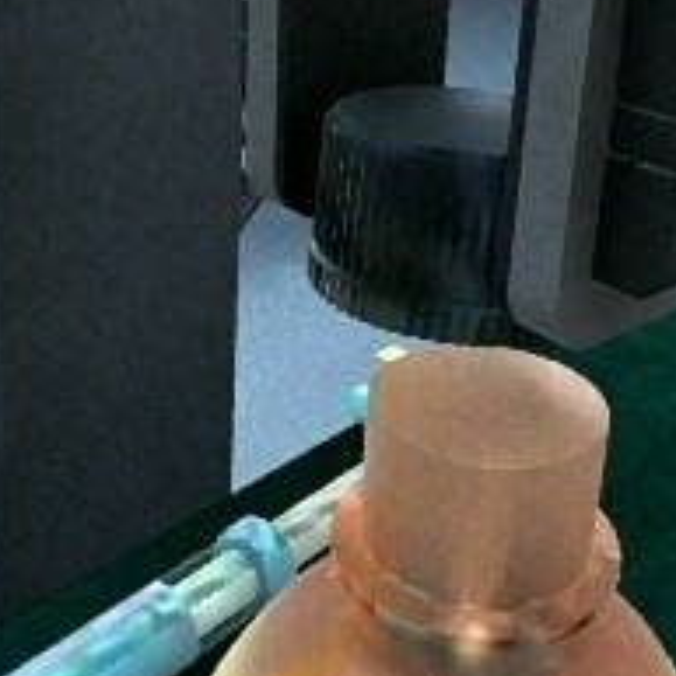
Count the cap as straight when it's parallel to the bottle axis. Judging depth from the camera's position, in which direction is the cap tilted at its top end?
Away from the camera's position
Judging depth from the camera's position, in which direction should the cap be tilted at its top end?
Toward the camera's position
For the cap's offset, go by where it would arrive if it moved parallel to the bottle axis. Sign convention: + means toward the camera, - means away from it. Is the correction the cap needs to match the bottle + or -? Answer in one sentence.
The correction is +.
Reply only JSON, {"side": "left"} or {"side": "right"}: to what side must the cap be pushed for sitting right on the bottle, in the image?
{"side": "right"}
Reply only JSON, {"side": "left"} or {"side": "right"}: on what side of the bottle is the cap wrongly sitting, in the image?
{"side": "left"}
